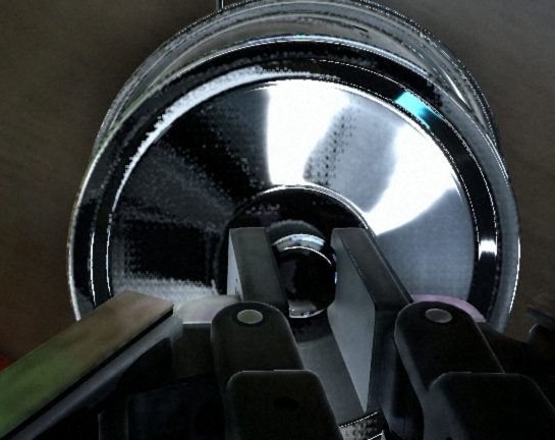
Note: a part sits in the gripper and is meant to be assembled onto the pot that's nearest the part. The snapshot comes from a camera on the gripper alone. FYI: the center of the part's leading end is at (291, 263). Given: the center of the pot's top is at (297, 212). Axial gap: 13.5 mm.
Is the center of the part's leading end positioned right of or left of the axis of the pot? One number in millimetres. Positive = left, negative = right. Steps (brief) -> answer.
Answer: Leading end at (291, 263), pot at (297, 212)
Gap along the axis ≈ 13.5 mm
Pushed straight on, it lands at (280, 244)
Its miss has a component of 15.4 px left
Scale that way ≈ 4.21 px/mm
Offset = 15.4 / 4.21 = 3.7 mm
So: 3.7

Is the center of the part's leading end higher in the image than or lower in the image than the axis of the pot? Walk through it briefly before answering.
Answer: Leading end at (291, 263), pot at (297, 212)
Gap along the axis ≈ 13.5 mm
Pushed straight on, it lands at (280, 244)
Its miss has a component of 32.2 px down in the image
Scale that way ≈ 4.08 px/mm
Offset = 32.2 / 4.08 = 7.9 mm
So: Lower

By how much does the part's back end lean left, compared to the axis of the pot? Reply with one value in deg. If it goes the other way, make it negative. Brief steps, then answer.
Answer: Leading end at (291, 263)
10 mm back along its center line: (299, 275)
If it were straight, that would be at (301, 278)
The difference has a component of 2.3 px left
At about 4.76 px/mm, that's 2.3 / 4.76 = 0.5 mm
Its back end leans asin(0.5 / 10) = 3° that way, so its leading end points right
So: 3

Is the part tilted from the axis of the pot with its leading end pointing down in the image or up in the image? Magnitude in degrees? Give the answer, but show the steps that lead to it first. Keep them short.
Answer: Leading end at (291, 263)
10 mm back along its center line: (299, 275)
If it were straight, that would be at (301, 278)
The difference has a component of 3.2 px up in the image
At about 4.54 px/mm, that's 3.2 / 4.54 = 0.7 mm
Its back end leans asin(0.7 / 10) = 4° that way, so its leading end points down in the image
So: 4° down

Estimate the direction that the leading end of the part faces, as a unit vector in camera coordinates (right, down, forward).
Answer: [0.00, -0.20, 0.98]

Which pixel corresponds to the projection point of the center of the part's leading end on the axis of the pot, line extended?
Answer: (309, 228)
